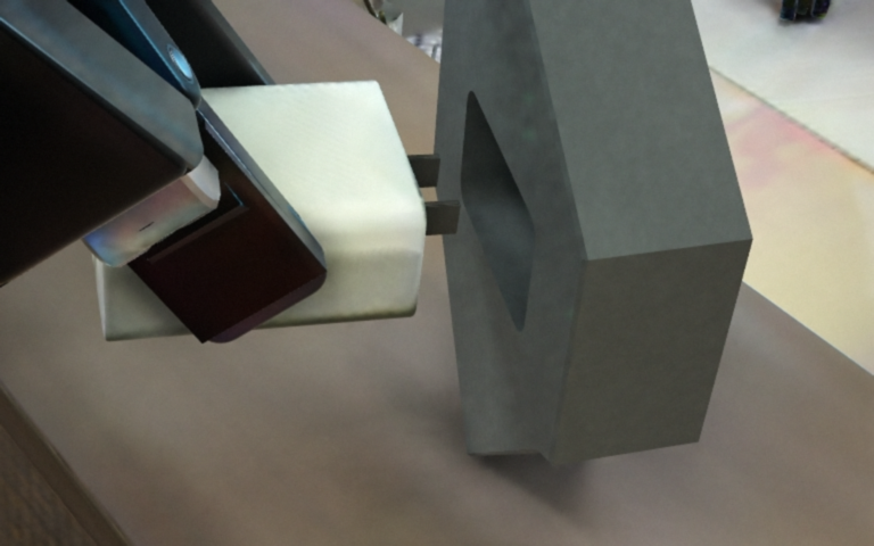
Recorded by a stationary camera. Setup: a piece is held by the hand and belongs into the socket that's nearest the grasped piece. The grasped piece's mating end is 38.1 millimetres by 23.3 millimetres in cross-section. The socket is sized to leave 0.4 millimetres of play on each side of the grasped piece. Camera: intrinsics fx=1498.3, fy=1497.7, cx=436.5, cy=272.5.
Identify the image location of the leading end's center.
[448, 193]

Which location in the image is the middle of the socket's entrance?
[494, 209]

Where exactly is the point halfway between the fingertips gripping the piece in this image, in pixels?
[262, 223]

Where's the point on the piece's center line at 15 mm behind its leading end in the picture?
[357, 199]

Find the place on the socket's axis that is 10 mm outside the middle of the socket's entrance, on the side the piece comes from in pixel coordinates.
[436, 216]

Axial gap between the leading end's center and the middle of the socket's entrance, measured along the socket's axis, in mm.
7.8 mm

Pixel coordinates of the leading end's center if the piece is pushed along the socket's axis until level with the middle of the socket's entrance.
[494, 187]

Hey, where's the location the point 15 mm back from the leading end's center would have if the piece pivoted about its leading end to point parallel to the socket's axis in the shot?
[357, 203]

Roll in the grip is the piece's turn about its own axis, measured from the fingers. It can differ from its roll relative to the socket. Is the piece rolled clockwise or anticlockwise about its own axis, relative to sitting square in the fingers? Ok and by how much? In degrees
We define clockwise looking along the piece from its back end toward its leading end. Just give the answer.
1° clockwise

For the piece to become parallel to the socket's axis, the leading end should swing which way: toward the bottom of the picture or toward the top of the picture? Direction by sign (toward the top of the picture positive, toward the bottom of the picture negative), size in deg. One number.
3

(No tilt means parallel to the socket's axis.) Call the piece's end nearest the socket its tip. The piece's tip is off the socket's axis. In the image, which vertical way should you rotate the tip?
Up

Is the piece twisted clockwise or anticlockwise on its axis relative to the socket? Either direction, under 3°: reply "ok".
ok

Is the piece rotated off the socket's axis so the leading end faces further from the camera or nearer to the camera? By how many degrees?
2° further

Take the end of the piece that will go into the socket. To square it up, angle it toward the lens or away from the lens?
Toward the lens

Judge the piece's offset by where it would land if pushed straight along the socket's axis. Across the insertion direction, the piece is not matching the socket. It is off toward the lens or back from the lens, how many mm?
Toward the lens, 1.1 mm.

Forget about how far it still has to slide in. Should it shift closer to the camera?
No
